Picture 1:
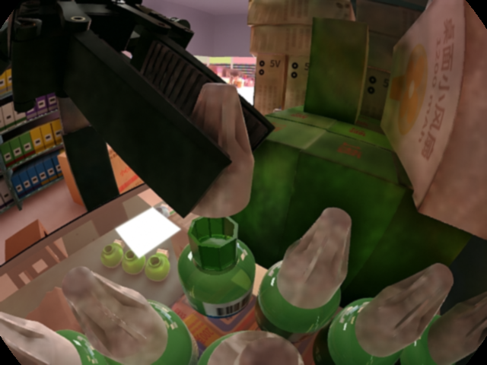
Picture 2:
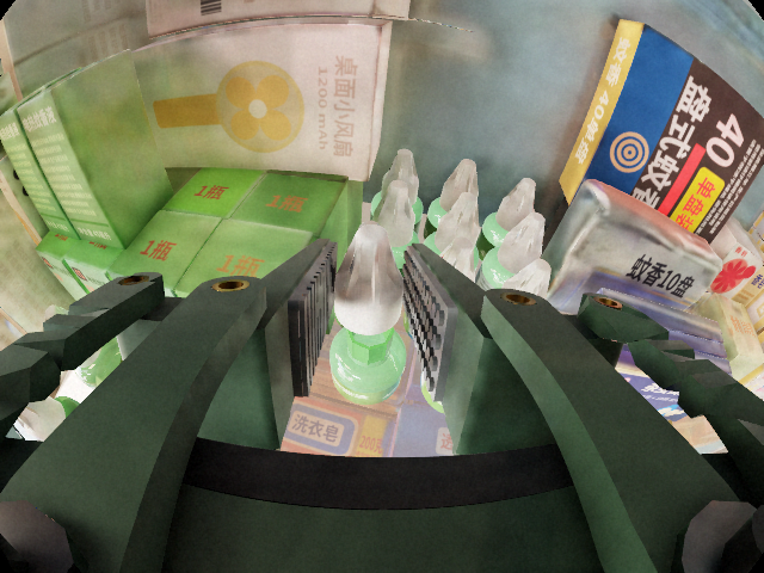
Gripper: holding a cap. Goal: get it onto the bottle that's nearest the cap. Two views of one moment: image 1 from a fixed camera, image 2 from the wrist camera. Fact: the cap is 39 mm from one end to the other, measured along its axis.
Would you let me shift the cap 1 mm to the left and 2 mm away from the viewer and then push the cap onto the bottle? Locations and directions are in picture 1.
Not yet. That move goes the wrong way. Swing the cap's tail end 3° to the left, pivoting on its leading end. Move the cap 1 mm to the left and 2 mm toward the viewer. Then push it straight on.
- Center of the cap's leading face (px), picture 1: (213,193)
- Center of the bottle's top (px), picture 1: (212,228)
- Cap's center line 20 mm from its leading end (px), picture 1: (215,143)
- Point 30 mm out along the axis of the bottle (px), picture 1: (209,162)
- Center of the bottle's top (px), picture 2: (370,328)
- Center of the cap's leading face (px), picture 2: (367,307)
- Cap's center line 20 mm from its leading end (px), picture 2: (369,273)
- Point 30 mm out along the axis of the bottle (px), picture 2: (374,287)
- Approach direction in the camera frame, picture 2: [-0.08, 0.61, 0.79]
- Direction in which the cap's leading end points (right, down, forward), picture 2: [-0.07, 0.66, 0.74]
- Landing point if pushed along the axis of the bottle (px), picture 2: (366,328)
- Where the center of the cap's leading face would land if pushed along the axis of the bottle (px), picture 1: (215,226)
